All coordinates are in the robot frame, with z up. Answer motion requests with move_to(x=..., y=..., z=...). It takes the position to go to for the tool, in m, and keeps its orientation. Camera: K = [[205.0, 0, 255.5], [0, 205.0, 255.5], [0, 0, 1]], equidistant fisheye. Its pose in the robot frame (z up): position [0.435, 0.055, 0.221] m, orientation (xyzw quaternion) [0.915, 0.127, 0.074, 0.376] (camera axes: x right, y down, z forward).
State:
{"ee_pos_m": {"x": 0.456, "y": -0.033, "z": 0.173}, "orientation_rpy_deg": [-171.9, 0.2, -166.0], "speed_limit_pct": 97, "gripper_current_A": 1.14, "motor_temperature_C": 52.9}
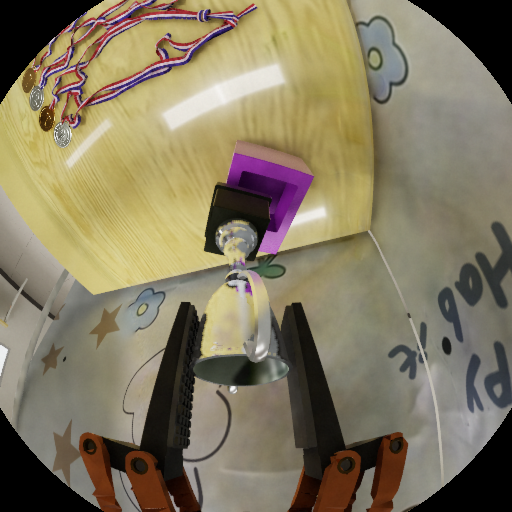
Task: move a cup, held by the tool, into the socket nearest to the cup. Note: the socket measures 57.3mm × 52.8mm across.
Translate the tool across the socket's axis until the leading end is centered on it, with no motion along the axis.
move_to(x=0.478, y=-0.026, z=0.173)

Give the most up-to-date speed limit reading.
97%
